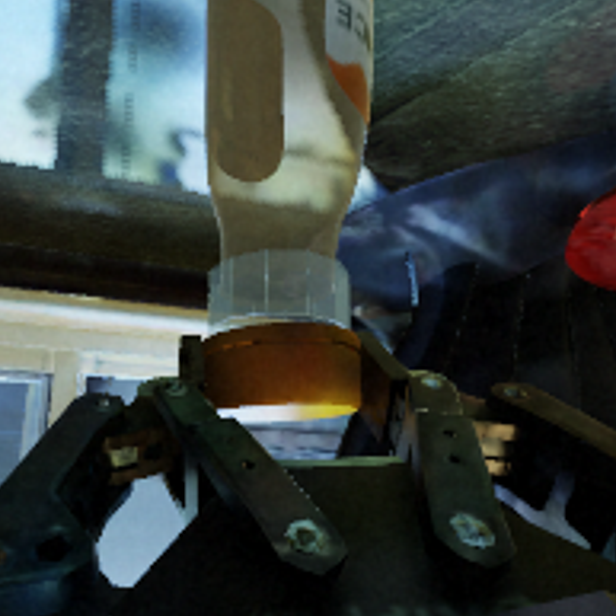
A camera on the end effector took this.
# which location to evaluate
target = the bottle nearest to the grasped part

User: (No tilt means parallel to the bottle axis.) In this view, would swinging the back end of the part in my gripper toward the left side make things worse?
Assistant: No

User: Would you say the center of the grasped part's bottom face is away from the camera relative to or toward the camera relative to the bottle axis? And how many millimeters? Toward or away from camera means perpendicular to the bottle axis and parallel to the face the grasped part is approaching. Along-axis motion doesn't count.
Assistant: Hard to tell from this view: probably between 7 mm toward and 10 mm away. I'd look again from closer, or from another side.
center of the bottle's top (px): (276, 335)
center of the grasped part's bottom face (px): (275, 345)
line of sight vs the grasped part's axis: 75.0°
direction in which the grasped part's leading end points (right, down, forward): [-0.02, -0.98, 0.20]
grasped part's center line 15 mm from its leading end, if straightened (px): (275, 388)
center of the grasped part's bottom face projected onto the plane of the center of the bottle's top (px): (275, 335)
